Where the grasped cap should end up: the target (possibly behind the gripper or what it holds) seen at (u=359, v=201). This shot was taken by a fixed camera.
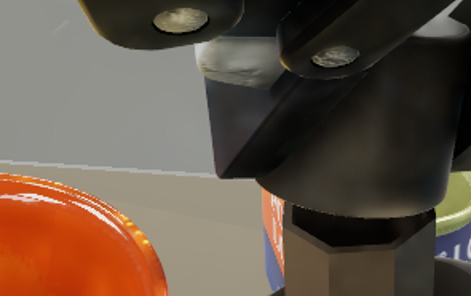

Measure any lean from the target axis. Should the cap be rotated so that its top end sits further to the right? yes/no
no
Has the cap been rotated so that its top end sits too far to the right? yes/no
yes
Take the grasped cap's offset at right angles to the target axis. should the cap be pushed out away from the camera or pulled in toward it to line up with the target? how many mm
pushed out away from the camera, 1.2 mm
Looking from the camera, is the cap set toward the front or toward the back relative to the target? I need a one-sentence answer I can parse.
It is set toward the front.
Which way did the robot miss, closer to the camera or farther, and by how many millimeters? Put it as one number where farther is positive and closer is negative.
-1.2 mm
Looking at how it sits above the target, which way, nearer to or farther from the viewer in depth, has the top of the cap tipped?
Away from the viewer
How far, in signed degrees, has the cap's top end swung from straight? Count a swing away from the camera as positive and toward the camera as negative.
+17°
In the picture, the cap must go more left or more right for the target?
More right
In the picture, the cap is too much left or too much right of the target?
Too much left
